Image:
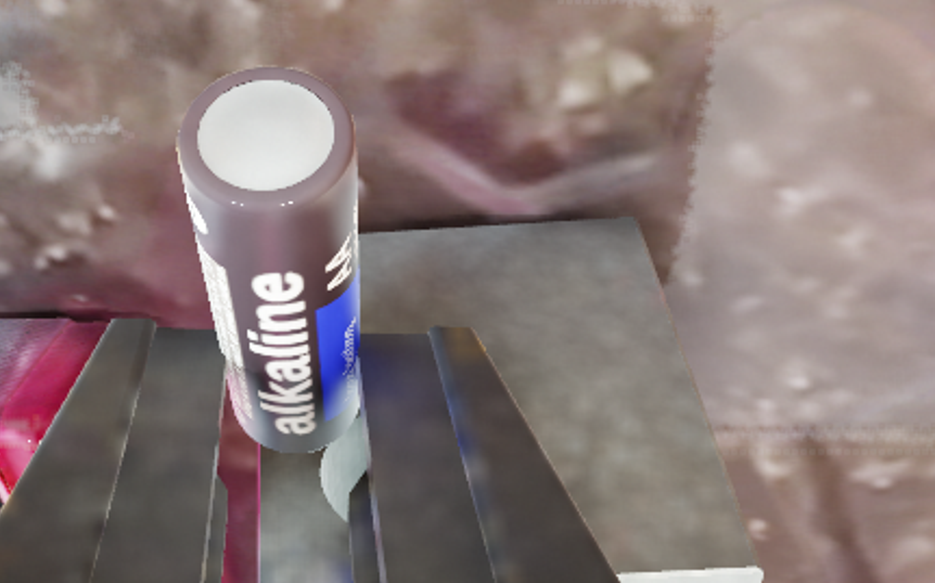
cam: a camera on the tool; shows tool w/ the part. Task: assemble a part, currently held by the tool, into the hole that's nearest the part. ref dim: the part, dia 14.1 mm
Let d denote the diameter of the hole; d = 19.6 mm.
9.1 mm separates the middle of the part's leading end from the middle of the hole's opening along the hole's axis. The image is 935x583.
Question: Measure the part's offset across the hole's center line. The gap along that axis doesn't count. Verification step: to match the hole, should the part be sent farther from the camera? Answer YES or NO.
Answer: NO

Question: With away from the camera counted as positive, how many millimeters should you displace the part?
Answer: -3 mm
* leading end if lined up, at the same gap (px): (406, 415)
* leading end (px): (297, 401)
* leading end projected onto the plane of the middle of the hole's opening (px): (302, 455)

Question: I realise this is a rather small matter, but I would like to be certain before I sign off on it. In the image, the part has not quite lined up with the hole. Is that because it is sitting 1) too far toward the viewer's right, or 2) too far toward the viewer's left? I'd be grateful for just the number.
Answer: 2
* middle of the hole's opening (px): (407, 470)
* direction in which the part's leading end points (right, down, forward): [0.06, 0.53, 0.84]
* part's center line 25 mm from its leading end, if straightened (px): (281, 226)
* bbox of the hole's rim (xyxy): [320, 406, 495, 541]

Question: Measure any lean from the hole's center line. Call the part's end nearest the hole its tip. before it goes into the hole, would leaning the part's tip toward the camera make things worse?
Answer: no

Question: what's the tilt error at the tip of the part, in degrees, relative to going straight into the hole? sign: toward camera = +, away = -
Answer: -18°
